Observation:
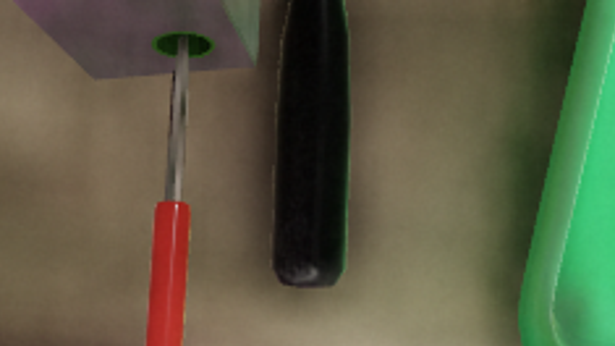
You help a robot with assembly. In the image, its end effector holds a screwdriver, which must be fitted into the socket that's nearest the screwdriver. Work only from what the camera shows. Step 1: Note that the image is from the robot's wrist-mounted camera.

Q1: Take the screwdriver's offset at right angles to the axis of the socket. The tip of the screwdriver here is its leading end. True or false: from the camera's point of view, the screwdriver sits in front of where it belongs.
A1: True
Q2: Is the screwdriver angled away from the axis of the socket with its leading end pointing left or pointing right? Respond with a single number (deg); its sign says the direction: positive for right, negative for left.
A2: 0
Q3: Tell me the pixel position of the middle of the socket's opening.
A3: (183, 45)
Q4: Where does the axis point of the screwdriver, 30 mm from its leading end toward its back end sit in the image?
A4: (168, 267)
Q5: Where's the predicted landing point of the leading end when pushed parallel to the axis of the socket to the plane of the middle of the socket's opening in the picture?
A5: (183, 36)
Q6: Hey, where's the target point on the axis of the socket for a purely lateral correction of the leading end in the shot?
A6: (183, 45)
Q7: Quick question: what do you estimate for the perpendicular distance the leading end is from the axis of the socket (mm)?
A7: 3 mm
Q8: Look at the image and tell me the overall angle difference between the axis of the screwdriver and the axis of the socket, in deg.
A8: 1°
